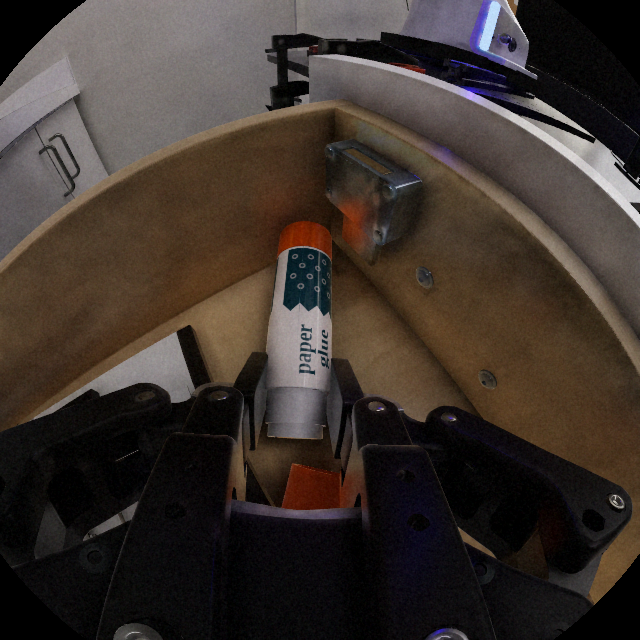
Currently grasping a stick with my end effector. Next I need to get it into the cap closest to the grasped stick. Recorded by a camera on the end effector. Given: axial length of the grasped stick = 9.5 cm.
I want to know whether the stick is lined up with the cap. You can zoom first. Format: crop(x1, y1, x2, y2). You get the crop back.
crop(110, 270, 390, 550)
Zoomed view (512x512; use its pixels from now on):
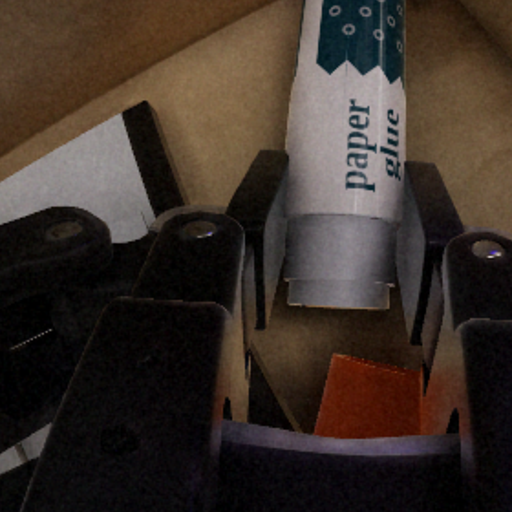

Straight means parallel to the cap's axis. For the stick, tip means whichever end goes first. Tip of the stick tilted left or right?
Right

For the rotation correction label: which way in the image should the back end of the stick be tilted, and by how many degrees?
Right, 12.6°

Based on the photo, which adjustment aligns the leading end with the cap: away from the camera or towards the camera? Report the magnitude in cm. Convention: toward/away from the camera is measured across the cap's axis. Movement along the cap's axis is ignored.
Hard to tell from this view: somewhere between 0.60 cm towards and 1.20 cm away. A closer look or another angle would help.

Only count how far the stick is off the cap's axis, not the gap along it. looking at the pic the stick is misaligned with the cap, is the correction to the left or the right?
to the right

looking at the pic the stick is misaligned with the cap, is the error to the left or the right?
to the left

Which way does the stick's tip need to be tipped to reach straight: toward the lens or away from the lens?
Toward the lens, by 2.5°.

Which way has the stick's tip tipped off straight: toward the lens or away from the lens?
Away from the lens, by 2.5°.
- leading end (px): (338, 307)
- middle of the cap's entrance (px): (400, 370)
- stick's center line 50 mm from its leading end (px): (349, 87)
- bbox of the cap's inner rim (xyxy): [341, 355, 459, 382]
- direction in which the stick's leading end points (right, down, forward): [-0.02, 0.90, -0.44]
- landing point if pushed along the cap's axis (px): (326, 351)
